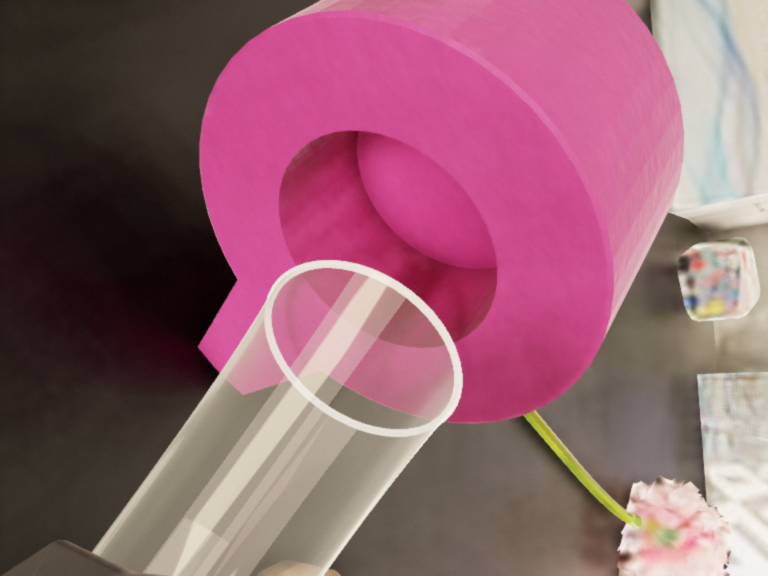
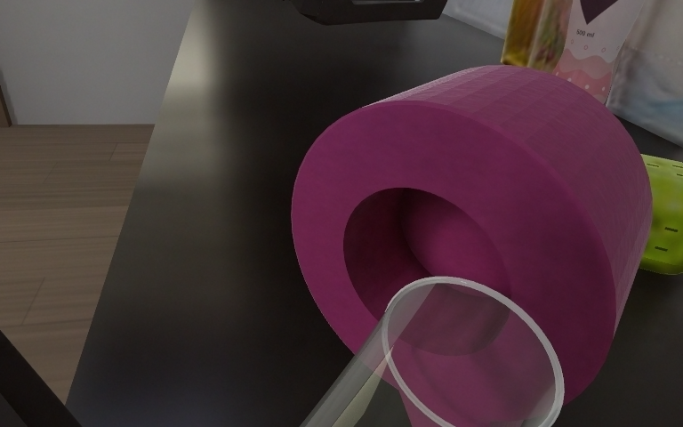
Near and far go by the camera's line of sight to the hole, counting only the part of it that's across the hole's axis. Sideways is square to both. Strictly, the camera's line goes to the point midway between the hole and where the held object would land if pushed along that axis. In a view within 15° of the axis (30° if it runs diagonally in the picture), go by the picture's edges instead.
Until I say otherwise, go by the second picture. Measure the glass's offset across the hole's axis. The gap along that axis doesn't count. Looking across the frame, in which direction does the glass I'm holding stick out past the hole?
To the right.
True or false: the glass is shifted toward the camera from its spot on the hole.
False
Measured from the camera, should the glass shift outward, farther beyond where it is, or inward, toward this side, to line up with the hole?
Inward
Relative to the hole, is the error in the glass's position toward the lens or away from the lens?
Away from the lens
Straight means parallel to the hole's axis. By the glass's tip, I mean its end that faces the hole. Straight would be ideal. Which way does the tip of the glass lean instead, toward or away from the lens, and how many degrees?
Away from the lens, 5°
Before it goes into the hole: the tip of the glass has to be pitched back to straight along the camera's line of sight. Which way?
Toward the lens
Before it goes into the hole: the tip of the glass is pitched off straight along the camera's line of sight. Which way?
Away from the lens
